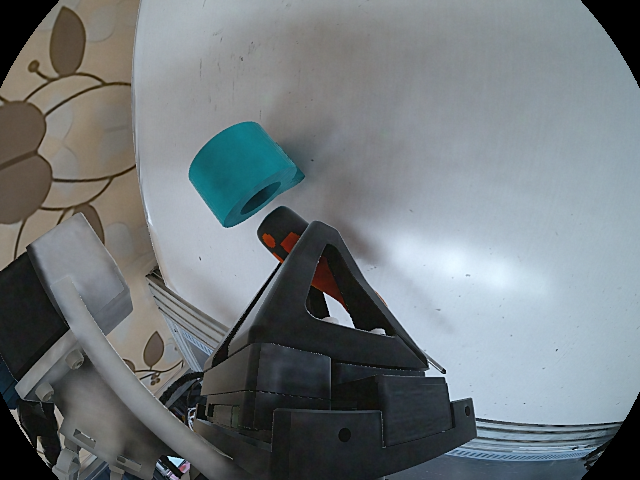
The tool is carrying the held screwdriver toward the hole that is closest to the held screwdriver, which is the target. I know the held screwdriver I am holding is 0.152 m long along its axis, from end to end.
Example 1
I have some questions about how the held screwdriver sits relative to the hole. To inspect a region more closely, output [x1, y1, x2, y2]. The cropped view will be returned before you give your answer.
[210, 150, 400, 340]
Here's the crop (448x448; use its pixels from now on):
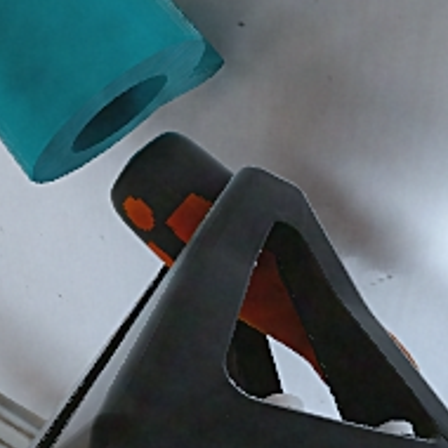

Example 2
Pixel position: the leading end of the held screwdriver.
[134, 157]

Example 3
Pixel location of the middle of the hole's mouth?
[119, 113]

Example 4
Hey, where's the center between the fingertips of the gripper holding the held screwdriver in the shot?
[238, 219]

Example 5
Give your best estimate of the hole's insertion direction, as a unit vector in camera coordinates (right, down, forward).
[-0.63, -0.77, -0.05]

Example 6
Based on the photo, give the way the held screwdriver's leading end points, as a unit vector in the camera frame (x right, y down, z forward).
[-0.74, -0.67, -0.06]

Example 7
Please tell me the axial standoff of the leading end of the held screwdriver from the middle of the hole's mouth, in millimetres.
9

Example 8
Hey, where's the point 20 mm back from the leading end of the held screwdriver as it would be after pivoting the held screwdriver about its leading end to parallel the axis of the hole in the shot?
[192, 228]

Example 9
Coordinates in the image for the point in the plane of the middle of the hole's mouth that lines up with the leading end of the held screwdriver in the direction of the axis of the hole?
[110, 128]

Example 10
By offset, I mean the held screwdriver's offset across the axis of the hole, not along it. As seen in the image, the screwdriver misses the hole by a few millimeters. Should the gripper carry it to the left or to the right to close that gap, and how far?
To the right, 4 mm

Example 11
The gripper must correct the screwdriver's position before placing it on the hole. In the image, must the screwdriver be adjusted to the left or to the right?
To the right

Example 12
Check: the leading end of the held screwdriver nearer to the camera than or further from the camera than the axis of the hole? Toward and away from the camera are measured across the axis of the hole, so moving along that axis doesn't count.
further

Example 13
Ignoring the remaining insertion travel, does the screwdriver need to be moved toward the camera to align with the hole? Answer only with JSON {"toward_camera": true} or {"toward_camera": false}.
{"toward_camera": true}

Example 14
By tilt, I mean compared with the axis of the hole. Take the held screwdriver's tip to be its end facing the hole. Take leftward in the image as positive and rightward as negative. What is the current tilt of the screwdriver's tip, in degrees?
8°

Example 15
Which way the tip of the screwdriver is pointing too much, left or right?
It points too much to the left.
